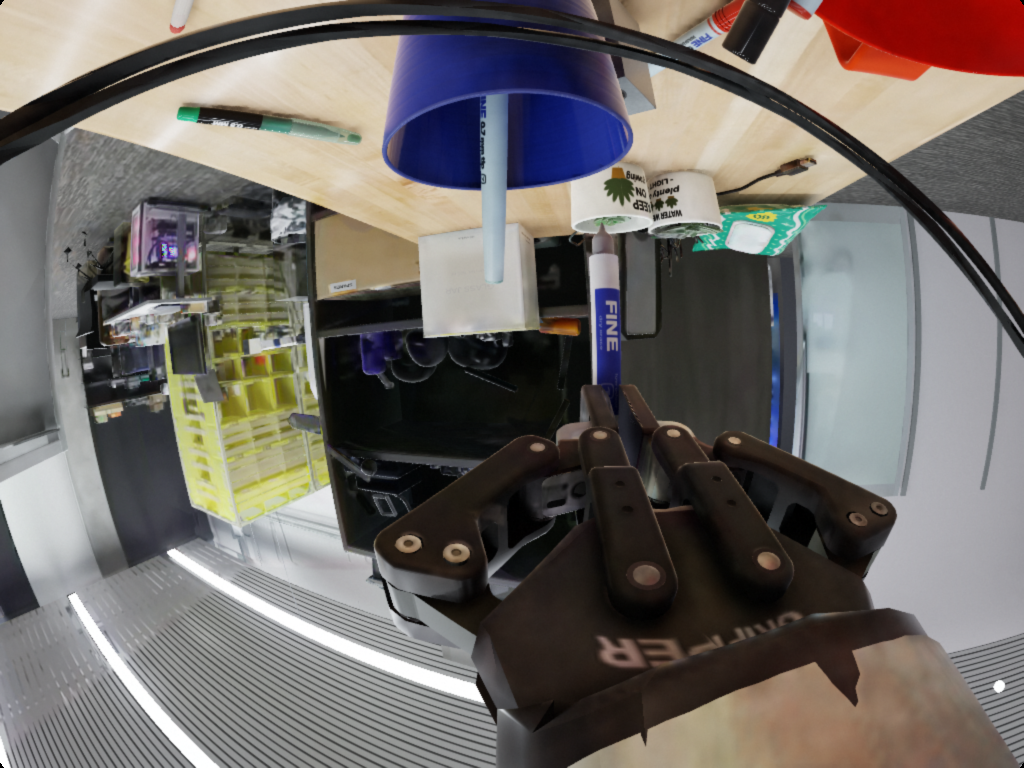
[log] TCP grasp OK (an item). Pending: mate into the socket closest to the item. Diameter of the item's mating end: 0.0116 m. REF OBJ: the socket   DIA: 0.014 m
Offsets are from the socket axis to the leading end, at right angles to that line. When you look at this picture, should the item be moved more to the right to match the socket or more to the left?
right
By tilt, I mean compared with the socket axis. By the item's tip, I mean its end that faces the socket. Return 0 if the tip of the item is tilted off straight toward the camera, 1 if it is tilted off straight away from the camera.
1
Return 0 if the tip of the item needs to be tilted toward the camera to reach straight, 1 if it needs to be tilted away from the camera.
0
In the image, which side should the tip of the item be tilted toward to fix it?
Left
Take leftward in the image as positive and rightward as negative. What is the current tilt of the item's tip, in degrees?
-1.7°
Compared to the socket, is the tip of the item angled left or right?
Right.
